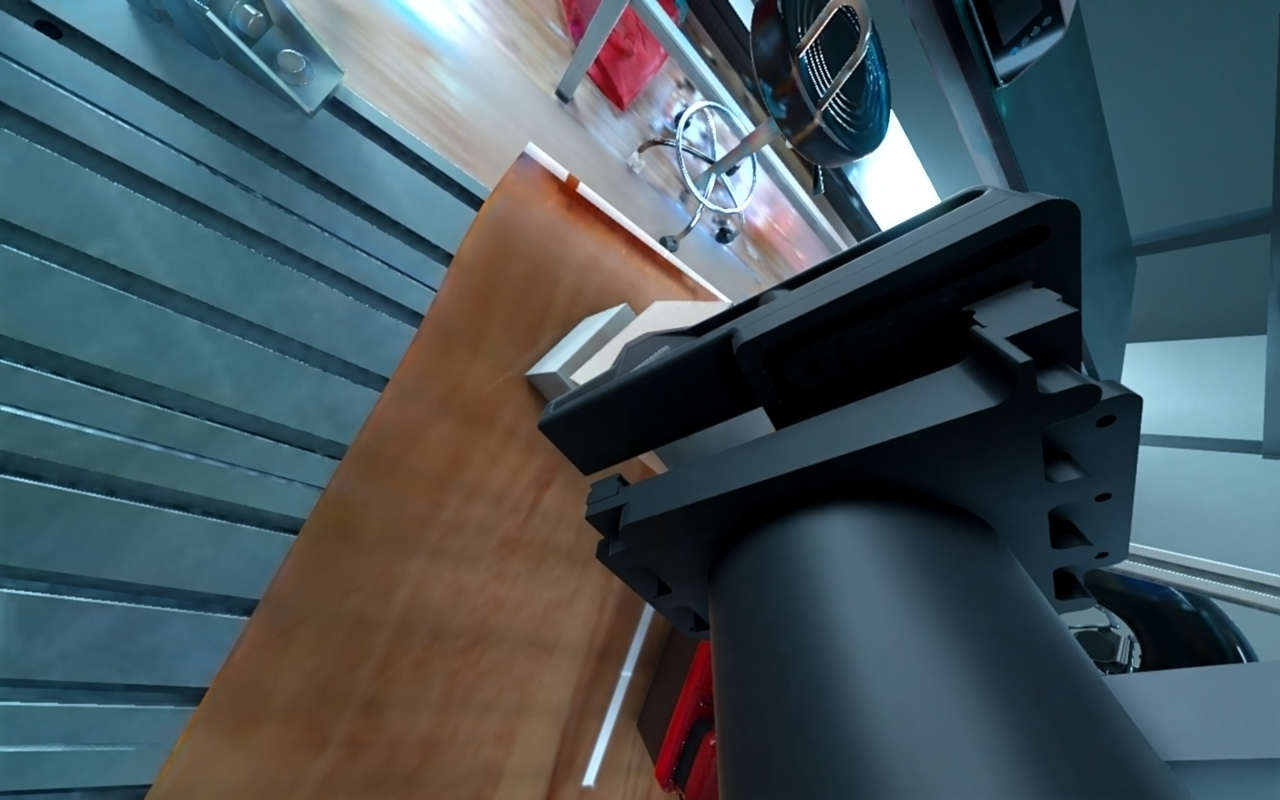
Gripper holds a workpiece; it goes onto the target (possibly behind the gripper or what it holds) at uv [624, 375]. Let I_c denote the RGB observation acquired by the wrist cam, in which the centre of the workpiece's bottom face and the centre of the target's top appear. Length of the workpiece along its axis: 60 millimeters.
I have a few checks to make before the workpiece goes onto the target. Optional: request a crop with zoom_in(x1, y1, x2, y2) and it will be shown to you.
zoom_in(500, 260, 780, 540)
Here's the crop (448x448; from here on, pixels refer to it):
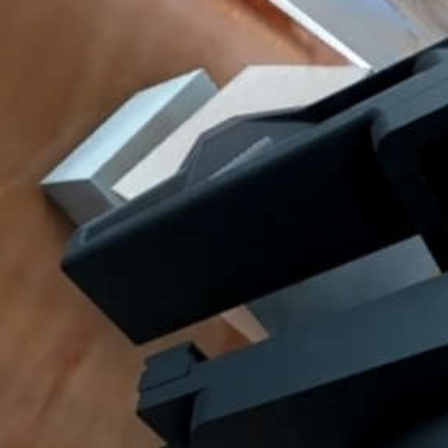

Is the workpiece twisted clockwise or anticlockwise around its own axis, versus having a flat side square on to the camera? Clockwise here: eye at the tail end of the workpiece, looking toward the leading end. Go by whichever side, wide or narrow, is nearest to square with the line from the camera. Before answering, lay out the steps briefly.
Across its leading end, its midline runs from [167, 255] to [294, 136]
Square to the camera, that would run from [199, 276] to [267, 110]
So it's rolled about 28° clockwise
=> Clockwise

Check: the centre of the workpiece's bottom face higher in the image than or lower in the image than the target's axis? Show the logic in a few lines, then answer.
Leading end at [233, 194], target at [199, 184]
Gap along the axis ≈ 22.3 mm
Pushed straight on, it lands at [199, 195]
Its miss has a component of 10.8 px toward the bottom of the picture
Scale that way ≈ 2.79 px/mm
Offset = 10.8 / 2.79 = 3.9 mm
=> Lower

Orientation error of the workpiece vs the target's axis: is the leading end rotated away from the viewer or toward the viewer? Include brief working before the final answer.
Leading end at [233, 194]
10 mm back along its center line: [247, 200]
If it were straight, that would be at [250, 193]
The difference has a component of 2.5 px toward the viewer
At about 2.64 px/mm, that's 2.5 / 2.64 = 0.9 mm
Its tail end leans asin(0.9 / 10) = 5° that way, so its leading end points away from the viewer
=> Away

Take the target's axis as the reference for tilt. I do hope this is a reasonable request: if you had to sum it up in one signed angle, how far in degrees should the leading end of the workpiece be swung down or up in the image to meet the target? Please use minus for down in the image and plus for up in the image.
-11°

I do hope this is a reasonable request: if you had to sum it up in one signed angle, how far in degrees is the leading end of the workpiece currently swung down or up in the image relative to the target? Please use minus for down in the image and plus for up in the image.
+11°
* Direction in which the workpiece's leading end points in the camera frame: [-0.44, -0.23, 0.87]
